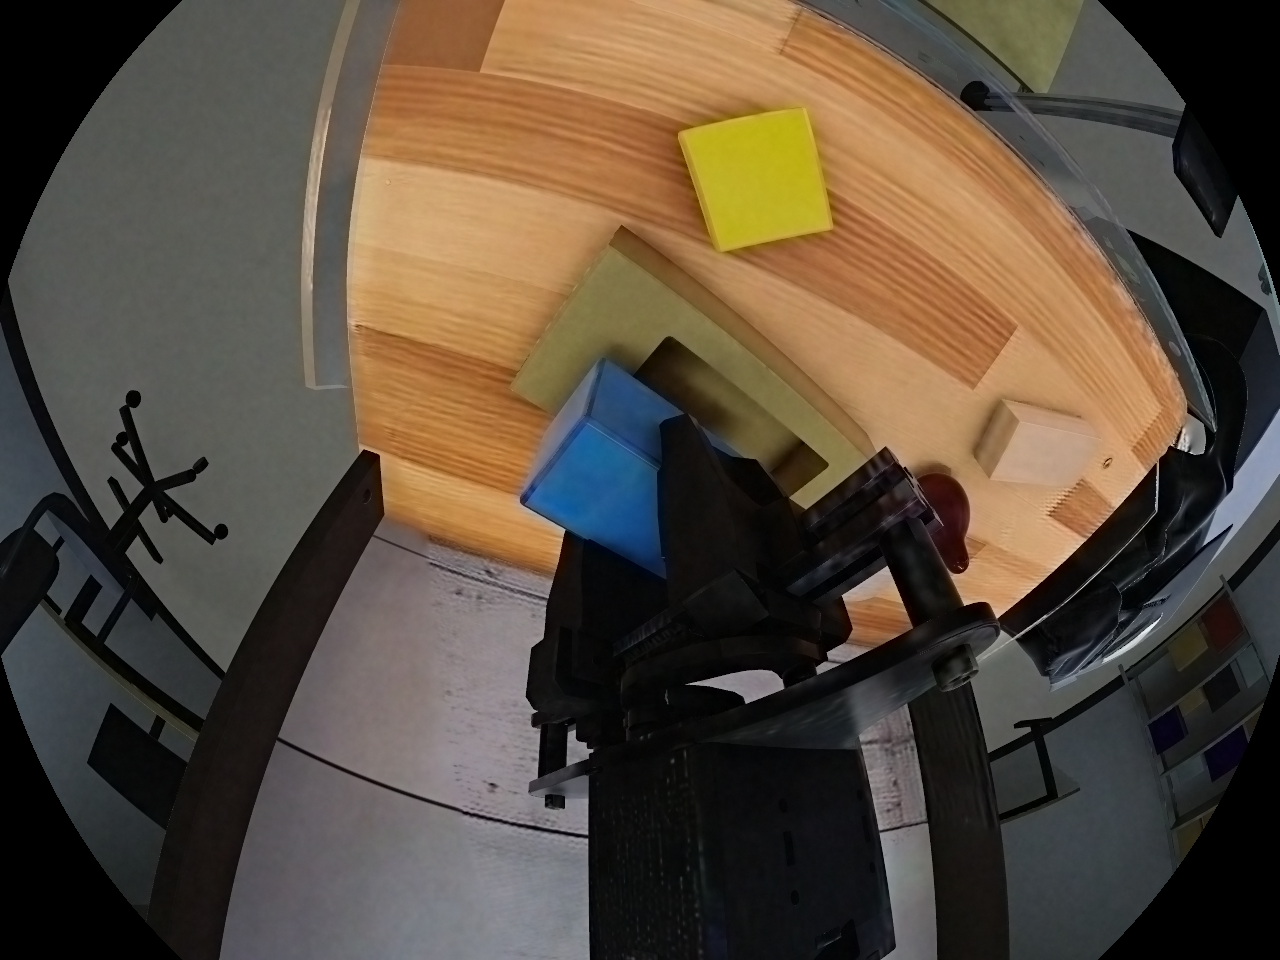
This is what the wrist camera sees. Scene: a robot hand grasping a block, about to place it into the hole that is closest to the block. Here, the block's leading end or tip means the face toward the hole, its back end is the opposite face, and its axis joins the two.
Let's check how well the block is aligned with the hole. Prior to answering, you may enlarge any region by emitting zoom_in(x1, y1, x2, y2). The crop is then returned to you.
zoom_in(430, 150, 1020, 740)
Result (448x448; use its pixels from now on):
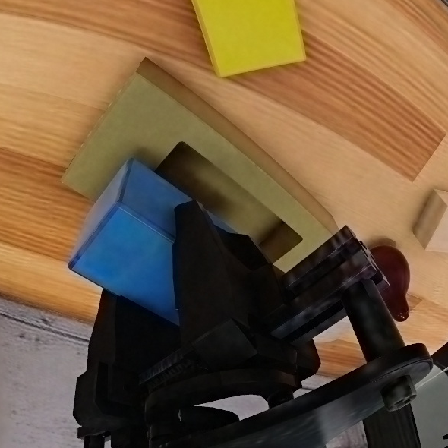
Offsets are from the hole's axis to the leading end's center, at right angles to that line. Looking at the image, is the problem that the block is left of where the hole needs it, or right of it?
It's left of it.
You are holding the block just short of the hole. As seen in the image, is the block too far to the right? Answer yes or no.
No
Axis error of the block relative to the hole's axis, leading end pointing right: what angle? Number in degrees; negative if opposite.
-1
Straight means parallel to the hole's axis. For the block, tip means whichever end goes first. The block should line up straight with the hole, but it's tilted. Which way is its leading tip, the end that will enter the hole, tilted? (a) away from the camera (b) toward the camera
a
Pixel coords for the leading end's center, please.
(178, 233)
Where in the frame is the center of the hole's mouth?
(221, 221)
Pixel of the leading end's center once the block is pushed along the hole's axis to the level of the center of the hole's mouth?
(179, 219)
